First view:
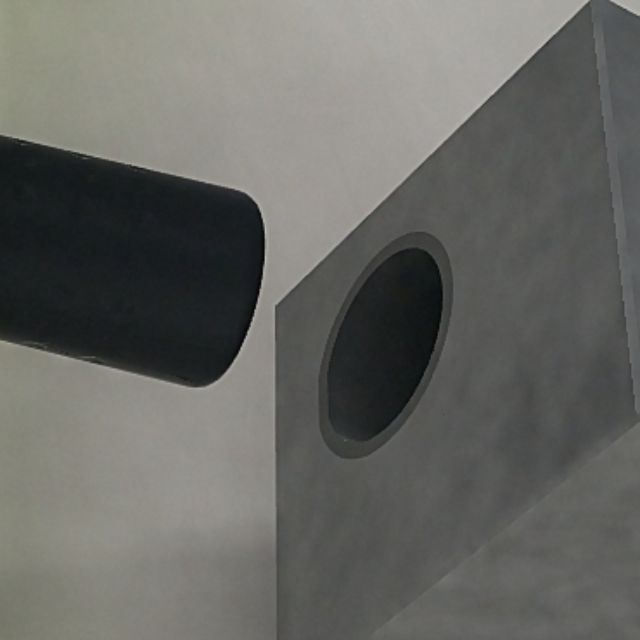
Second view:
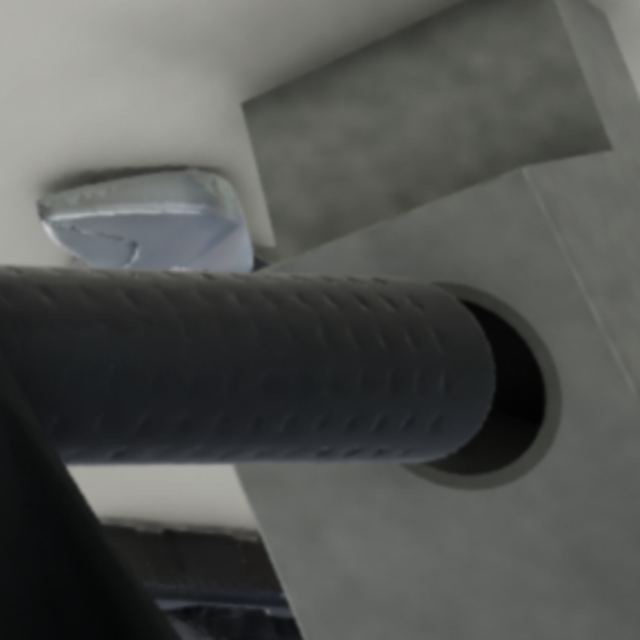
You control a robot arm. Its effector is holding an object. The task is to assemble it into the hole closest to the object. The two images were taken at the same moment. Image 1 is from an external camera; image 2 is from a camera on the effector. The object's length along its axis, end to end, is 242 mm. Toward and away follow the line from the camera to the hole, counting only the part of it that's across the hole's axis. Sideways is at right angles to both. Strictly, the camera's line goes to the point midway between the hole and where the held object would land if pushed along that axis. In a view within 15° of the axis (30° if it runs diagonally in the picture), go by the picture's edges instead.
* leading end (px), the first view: [232, 293]
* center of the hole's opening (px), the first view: [382, 344]
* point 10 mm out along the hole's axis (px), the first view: [307, 315]
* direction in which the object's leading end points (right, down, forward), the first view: [0.86, 0.21, 0.46]
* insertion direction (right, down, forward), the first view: [0.77, 0.32, 0.56]
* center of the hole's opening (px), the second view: [451, 385]
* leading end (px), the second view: [409, 368]
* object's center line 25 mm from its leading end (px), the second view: [310, 367]
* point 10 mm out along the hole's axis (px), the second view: [424, 397]
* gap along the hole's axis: 17.2 mm
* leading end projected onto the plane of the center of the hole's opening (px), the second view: [457, 349]
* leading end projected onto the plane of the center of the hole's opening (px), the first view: [362, 343]

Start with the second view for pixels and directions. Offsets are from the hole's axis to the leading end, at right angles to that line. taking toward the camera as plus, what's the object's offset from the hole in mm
+3.2 mm

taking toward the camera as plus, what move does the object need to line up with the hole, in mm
-3.2 mm

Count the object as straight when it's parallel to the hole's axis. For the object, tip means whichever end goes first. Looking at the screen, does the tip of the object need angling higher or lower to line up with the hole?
Higher

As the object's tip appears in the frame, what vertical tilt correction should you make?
Tip tilted up
